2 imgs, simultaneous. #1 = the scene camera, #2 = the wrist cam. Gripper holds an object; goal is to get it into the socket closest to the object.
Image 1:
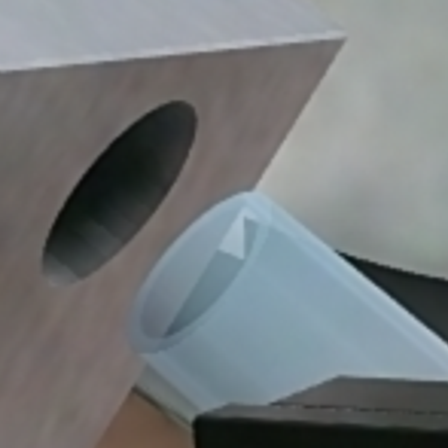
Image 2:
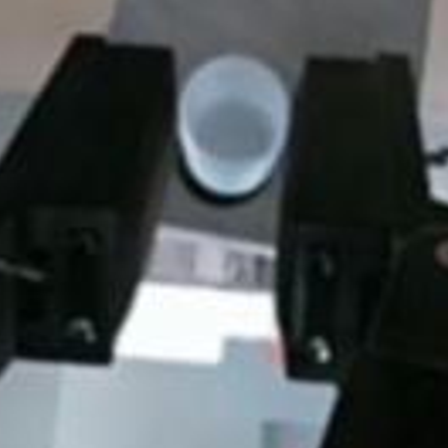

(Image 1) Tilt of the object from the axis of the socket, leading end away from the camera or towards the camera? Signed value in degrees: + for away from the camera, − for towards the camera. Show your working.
If it were straight, the object would be seen about 71° from end-on
It's seen about 68° from end-on
Its back end leans 71 - 68 = 3° towards the camera, so its leading end points away from the camera
=> 3
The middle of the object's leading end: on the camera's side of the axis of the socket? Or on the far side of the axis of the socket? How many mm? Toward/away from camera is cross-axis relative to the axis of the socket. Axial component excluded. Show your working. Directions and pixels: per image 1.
Leading end at (199, 273), socket at (119, 194)
Gap along the axis ≈ 9.5 mm
Pushed straight in, it lands at (106, 199)
Its miss has a component of 7.2 px towards the camera
Scale that way ≈ 4.55 px/mm
Offset = 7.2 / 4.55 = 1.6 mm
=> Camera's side, 1.6 mm
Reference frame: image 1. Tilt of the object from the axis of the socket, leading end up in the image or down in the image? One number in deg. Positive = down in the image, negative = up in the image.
-2
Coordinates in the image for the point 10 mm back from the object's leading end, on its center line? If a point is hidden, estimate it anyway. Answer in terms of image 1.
(294, 354)
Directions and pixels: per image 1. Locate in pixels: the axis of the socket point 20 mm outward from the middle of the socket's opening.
(316, 351)
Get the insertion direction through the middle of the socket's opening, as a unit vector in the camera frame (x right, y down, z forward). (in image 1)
[-0.74, -0.59, 0.32]
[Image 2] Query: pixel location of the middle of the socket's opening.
(224, 152)
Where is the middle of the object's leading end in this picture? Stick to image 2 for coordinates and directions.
(231, 144)
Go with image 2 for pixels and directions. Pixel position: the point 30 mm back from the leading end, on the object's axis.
(234, 112)
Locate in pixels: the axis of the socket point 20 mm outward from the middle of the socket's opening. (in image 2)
(216, 133)
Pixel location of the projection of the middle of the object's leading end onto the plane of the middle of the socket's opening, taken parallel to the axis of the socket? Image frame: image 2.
(234, 152)
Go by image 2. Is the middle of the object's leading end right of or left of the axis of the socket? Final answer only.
Right
